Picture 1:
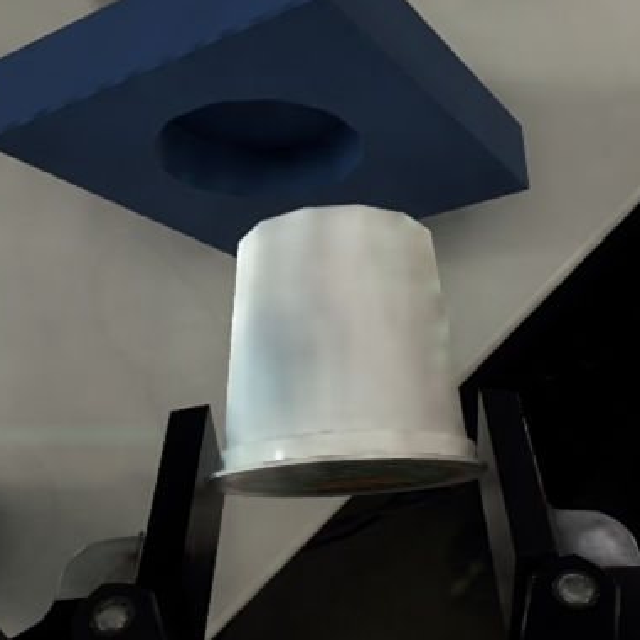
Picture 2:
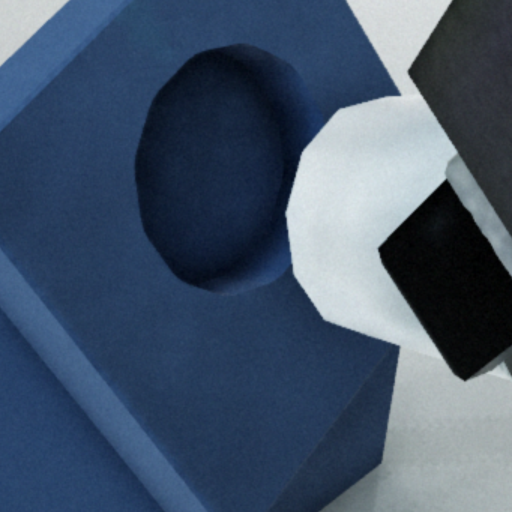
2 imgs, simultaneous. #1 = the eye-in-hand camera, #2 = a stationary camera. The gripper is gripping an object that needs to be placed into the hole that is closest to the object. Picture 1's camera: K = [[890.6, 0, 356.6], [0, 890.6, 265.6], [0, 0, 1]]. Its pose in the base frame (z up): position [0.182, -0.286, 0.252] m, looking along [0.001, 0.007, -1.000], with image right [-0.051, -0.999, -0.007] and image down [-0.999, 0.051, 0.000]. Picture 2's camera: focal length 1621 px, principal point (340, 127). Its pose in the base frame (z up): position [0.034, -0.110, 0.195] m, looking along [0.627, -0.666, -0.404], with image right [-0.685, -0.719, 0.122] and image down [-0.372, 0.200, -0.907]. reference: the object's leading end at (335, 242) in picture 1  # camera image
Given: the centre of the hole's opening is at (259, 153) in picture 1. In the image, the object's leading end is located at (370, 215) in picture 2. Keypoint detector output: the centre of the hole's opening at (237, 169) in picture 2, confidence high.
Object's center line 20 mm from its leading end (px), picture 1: (340, 341)
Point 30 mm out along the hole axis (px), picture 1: (260, 304)
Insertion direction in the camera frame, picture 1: [-0.05, -0.94, 0.35]
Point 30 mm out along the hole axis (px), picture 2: (369, 180)
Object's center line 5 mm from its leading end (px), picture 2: (393, 217)
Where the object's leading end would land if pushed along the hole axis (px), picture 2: (307, 208)
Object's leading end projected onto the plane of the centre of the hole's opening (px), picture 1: (332, 172)
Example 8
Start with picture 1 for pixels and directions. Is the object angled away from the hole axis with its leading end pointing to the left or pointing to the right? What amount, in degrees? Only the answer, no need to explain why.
0°
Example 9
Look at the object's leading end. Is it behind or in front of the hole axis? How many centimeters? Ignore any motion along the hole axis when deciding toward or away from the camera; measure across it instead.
0.86 cm behind
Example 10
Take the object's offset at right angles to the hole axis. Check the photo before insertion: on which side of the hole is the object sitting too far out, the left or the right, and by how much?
The right, 14.1 mm
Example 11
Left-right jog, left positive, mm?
14.1 mm
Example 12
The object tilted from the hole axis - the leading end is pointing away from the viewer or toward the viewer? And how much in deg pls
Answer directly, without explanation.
0°
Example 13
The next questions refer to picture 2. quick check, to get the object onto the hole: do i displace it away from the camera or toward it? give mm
toward the camera, 15.7 mm
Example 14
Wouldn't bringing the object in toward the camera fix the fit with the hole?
Yes
